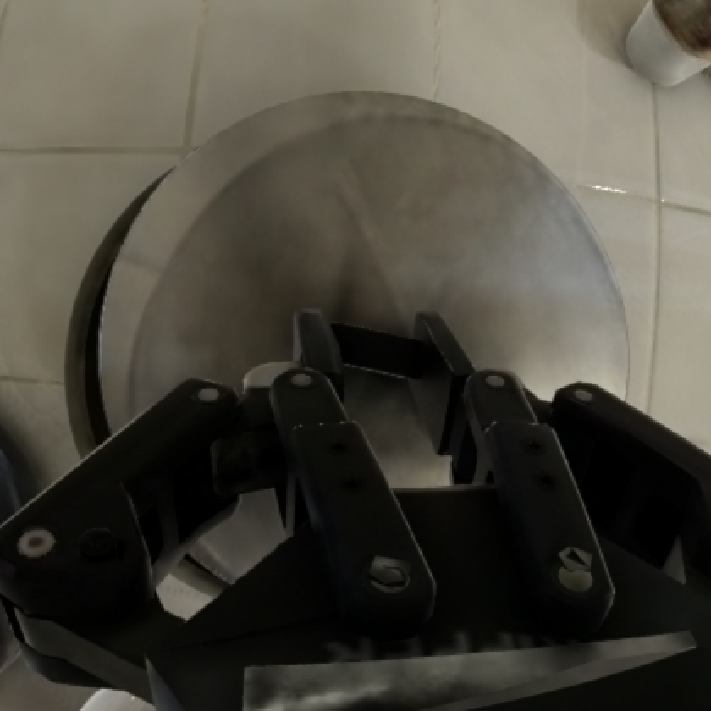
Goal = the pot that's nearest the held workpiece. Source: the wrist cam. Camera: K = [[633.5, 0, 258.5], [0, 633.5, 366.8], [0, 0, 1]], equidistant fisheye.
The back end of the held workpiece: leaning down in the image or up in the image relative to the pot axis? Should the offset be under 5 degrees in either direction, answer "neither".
neither
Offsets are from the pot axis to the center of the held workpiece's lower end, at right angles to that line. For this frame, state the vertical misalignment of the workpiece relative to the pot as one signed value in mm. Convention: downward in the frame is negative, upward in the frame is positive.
+7.1 mm
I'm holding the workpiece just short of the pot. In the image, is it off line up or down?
up
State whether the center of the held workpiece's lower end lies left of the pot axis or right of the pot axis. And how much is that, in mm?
20.5 mm right
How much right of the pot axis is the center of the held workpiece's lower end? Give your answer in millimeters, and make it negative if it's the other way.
20.5
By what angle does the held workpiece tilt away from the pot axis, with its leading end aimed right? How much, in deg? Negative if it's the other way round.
1
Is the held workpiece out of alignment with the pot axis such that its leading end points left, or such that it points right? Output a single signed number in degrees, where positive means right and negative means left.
1
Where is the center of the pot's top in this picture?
[304, 375]
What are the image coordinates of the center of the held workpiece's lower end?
[368, 355]
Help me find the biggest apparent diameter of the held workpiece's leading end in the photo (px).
532
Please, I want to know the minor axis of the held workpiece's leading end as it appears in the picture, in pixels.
520
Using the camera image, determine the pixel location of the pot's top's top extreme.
[303, 125]
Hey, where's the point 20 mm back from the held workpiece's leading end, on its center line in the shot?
[372, 353]
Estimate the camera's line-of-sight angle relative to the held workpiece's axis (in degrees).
3
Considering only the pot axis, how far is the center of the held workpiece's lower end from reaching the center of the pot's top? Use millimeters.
Unclear when looking along the axis: roughly 0 to 18 mm. A look from the side would help.
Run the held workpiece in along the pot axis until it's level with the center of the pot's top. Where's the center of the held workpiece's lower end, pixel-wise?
[366, 354]
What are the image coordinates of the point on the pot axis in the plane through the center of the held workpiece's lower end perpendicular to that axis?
[303, 377]
